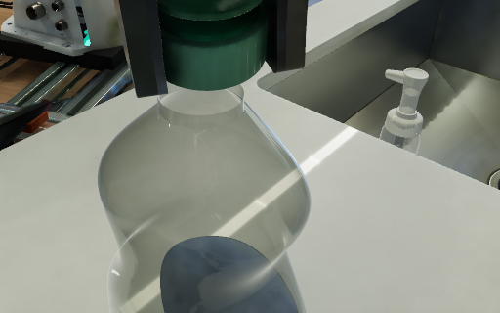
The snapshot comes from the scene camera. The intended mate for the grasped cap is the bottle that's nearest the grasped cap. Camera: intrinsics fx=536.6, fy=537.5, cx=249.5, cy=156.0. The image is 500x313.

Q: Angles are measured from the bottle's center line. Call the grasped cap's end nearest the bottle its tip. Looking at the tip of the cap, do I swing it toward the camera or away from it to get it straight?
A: Toward
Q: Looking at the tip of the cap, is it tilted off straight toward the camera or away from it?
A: Away
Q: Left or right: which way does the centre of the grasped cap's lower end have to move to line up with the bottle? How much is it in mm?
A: 2 mm left
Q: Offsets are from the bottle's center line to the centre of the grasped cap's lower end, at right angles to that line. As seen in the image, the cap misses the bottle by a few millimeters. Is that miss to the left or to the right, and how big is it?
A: To the right, 2 mm
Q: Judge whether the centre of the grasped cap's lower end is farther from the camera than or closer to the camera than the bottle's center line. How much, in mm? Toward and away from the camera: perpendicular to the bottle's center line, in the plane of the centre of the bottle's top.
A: 3 mm closer
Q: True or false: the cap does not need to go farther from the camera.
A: False
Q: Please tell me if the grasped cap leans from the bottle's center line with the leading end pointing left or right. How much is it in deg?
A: 1 degree right
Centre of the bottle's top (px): x=201, y=106
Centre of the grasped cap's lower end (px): x=206, y=51
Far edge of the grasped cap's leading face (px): x=205, y=15
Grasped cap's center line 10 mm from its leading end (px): x=205, y=17
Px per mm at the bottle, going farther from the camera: 1.9
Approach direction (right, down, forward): [-0.04, 0.81, 0.59]
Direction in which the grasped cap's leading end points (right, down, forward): [-0.04, 0.65, 0.76]
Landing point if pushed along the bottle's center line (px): x=207, y=110
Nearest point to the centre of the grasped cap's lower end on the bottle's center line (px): x=200, y=46
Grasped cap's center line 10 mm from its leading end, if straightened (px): x=206, y=12
